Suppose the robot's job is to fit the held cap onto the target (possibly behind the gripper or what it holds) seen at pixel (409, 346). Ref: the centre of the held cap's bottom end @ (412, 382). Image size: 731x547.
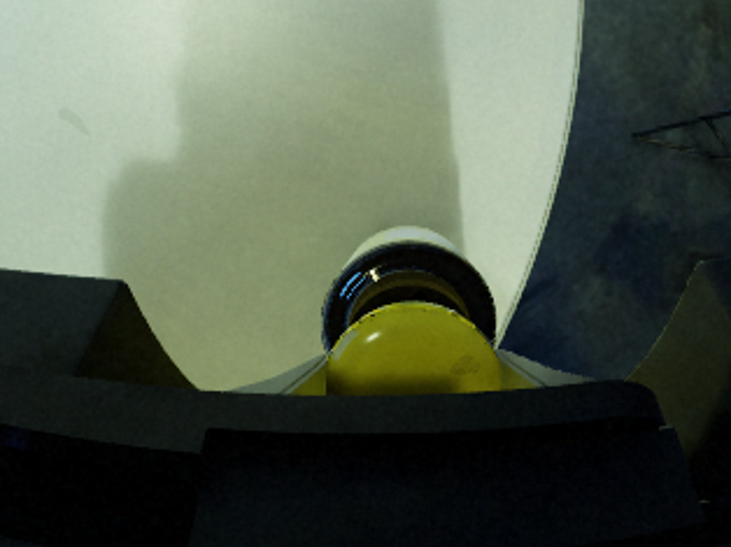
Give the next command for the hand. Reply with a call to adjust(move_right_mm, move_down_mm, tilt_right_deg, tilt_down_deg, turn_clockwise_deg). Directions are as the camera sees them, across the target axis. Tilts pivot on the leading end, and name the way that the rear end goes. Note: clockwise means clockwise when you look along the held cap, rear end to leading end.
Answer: adjust(-0.6, -7.2, 0, 4, 0)

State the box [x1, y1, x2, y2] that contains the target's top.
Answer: [345, 285, 473, 405]

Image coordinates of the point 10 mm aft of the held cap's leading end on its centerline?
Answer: (412, 392)

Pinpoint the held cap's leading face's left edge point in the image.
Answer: (327, 381)

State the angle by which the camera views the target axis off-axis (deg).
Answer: 13°

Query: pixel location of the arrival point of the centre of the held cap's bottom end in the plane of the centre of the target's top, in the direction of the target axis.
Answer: (412, 374)
